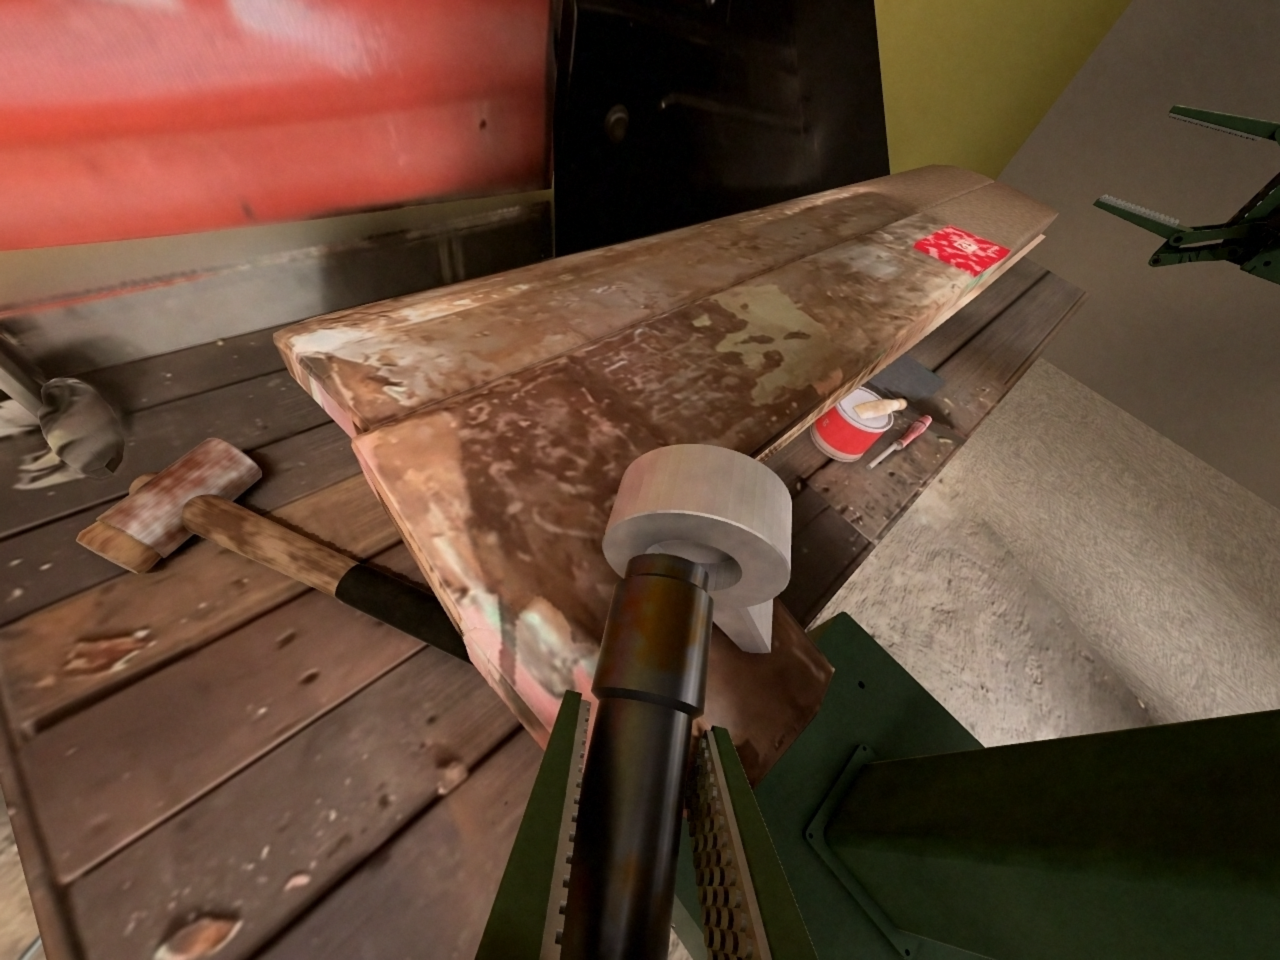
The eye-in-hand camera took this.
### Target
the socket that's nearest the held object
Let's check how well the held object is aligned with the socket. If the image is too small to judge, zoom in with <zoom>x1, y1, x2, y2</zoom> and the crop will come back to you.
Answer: <zoom>350, 320, 990, 960</zoom>
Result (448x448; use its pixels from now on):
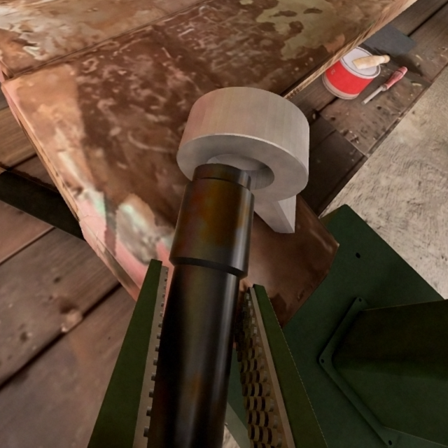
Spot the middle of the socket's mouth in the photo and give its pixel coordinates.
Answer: [239, 173]
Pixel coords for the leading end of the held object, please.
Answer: [222, 173]
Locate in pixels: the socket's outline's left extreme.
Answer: [205, 166]
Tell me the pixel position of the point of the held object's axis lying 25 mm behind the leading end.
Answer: [214, 223]
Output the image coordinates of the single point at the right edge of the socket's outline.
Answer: [274, 180]
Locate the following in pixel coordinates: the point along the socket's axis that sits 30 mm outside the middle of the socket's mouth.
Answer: [229, 232]
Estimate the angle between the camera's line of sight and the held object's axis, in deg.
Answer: 66
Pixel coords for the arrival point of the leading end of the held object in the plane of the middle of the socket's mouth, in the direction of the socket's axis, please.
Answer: [223, 169]
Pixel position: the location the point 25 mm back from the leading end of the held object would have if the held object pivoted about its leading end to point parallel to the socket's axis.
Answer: [212, 221]
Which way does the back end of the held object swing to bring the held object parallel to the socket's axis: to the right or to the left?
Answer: Left
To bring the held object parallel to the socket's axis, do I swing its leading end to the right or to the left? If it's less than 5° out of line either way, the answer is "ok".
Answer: ok
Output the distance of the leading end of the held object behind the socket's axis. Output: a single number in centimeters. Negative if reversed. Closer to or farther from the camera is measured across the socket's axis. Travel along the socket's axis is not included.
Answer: 0.0
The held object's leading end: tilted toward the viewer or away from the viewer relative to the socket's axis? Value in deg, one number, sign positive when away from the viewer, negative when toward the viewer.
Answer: -3
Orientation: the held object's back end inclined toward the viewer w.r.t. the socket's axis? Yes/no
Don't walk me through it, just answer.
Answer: No
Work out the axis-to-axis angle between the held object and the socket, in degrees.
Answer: 4
